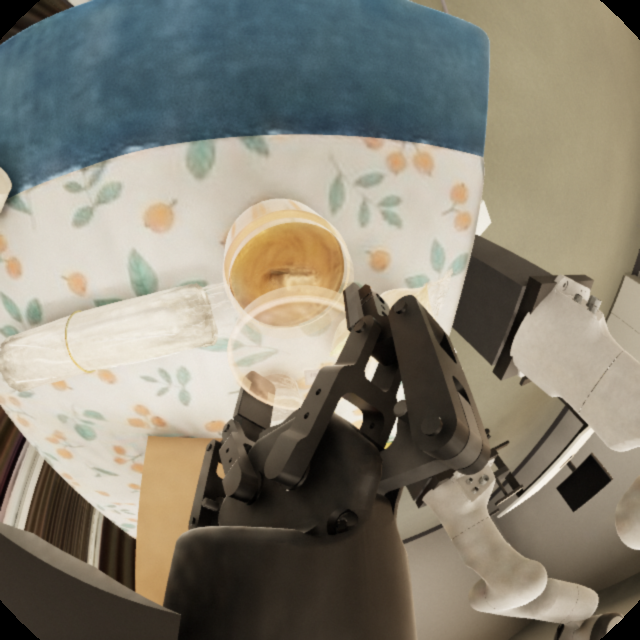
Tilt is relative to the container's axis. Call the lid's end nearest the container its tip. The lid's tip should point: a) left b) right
a

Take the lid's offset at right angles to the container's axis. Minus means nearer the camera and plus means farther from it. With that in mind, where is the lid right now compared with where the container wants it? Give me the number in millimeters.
+29 mm
